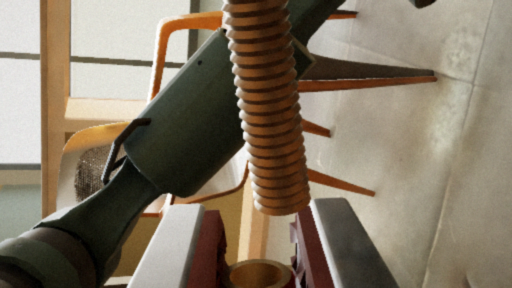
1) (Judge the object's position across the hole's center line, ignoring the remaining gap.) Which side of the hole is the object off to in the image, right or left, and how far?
Right, 3.5 mm

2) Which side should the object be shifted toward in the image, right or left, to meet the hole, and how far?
Left, 3.5 mm

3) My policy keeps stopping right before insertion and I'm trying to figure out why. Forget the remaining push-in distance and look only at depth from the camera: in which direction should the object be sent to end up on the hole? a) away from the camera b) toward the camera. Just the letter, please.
a

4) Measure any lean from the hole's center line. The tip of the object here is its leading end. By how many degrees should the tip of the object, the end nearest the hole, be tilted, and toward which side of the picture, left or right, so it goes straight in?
5.6° to the left

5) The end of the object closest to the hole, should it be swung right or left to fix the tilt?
It should be swung left.

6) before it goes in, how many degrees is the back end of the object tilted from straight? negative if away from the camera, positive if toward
+12.1°
